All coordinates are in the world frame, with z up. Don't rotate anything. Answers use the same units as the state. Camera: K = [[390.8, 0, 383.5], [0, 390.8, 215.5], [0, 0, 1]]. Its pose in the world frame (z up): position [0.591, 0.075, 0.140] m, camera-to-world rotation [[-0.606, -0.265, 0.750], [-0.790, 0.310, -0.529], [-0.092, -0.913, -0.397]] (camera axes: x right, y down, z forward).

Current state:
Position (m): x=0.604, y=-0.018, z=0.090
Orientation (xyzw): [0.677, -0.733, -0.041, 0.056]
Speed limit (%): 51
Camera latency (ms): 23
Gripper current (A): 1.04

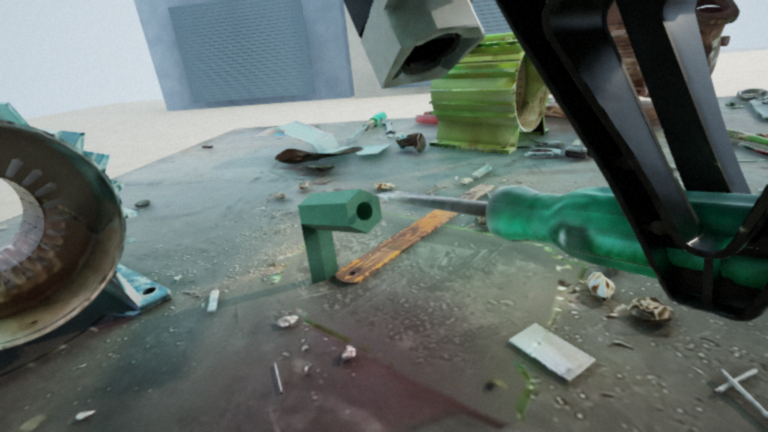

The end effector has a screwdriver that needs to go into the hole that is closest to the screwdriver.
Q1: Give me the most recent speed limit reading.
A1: 51%
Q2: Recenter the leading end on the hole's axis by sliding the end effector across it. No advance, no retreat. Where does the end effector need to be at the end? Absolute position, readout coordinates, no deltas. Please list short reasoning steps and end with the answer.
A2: Now at x=0.604, y=-0.018, z=0.090
Move by x=-0.002, y=0.009, z=-0.006
x: 0.604 - 0.002 = 0.602
y: -0.018 + 0.009 = -0.009
z: 0.090 - 0.006 = 0.084
Final answer: x=0.602, y=-0.009, z=0.084
